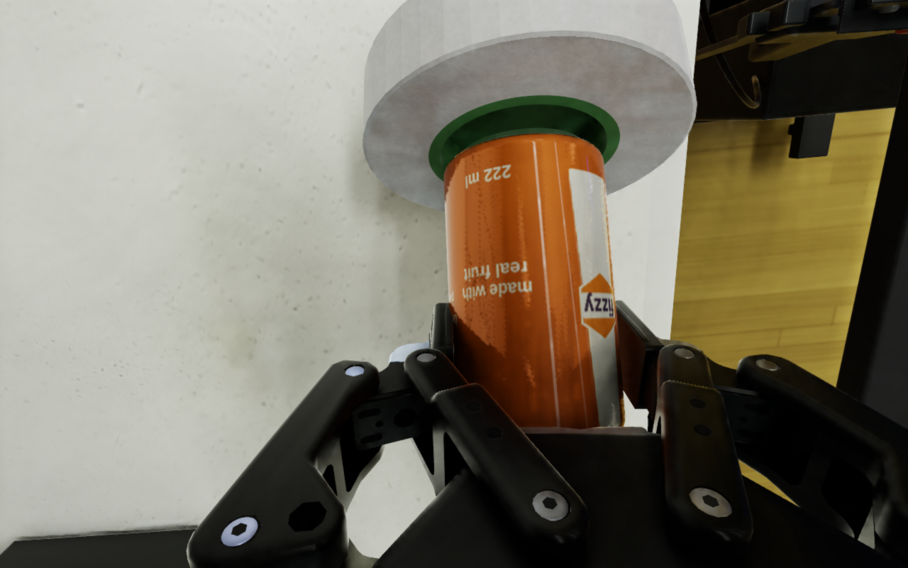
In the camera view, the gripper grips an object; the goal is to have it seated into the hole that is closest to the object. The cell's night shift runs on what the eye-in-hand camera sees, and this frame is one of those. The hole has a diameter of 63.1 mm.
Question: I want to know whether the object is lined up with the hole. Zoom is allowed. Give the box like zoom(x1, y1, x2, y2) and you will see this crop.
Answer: zoom(250, 18, 800, 568)
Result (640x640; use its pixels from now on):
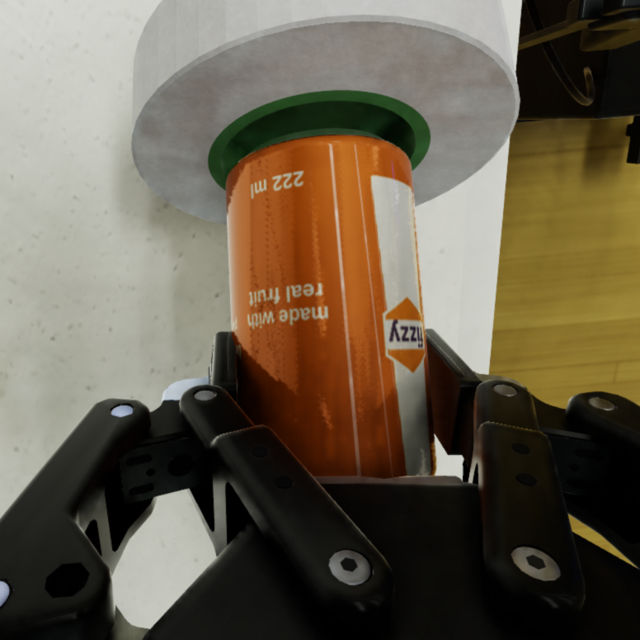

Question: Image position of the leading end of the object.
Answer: x=314, y=161

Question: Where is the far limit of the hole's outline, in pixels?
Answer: x=319, y=202

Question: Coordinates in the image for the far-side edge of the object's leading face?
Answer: x=316, y=186

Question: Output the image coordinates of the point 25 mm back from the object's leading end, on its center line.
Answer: x=319, y=237

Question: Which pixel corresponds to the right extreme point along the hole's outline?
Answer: x=414, y=149

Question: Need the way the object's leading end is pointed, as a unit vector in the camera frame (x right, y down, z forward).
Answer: [-0.04, -0.99, 0.11]

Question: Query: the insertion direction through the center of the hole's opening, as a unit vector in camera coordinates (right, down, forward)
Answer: [-0.03, -0.97, 0.24]

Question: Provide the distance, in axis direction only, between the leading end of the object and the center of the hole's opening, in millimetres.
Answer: 3.5

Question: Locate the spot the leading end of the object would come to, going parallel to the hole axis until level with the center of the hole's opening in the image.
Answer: x=314, y=151

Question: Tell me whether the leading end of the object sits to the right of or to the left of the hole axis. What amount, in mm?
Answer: 0.3 mm left

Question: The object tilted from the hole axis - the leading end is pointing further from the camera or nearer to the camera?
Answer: nearer

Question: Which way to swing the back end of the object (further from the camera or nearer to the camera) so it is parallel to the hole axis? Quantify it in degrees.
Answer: 7.5 degrees nearer

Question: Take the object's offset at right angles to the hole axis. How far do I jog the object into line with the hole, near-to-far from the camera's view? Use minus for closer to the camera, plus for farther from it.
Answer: +6.4 mm

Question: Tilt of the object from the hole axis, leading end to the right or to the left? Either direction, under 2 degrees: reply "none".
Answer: none
